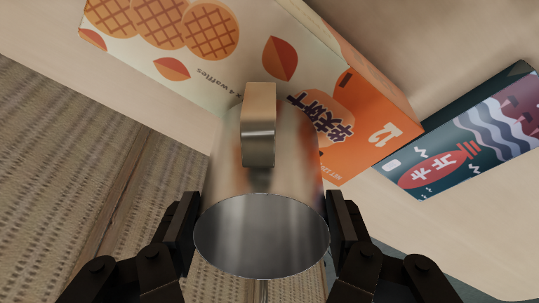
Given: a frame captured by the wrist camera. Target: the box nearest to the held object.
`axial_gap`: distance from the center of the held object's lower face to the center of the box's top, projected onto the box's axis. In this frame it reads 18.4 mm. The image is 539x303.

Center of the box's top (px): [273, 90]
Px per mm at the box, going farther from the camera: 1.3

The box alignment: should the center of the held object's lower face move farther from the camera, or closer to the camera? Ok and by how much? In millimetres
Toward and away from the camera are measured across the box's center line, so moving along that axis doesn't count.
31.8 mm closer

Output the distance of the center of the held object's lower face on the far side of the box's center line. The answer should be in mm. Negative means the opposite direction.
31.8

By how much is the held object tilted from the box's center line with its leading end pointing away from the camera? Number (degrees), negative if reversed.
9

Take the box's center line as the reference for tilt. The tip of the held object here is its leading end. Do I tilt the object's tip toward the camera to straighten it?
Yes.

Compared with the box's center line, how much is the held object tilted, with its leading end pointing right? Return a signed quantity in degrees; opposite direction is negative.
0

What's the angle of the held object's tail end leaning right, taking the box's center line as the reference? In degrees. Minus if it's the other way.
0
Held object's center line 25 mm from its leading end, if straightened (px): [264, 171]
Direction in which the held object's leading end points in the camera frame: [0.01, -0.59, 0.81]
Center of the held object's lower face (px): [265, 144]

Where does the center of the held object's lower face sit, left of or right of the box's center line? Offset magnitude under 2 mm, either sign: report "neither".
Left

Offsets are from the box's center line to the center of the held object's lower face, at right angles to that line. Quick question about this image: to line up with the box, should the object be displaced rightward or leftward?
It should be displaced rightward.
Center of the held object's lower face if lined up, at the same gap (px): [274, 107]
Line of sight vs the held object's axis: 35°
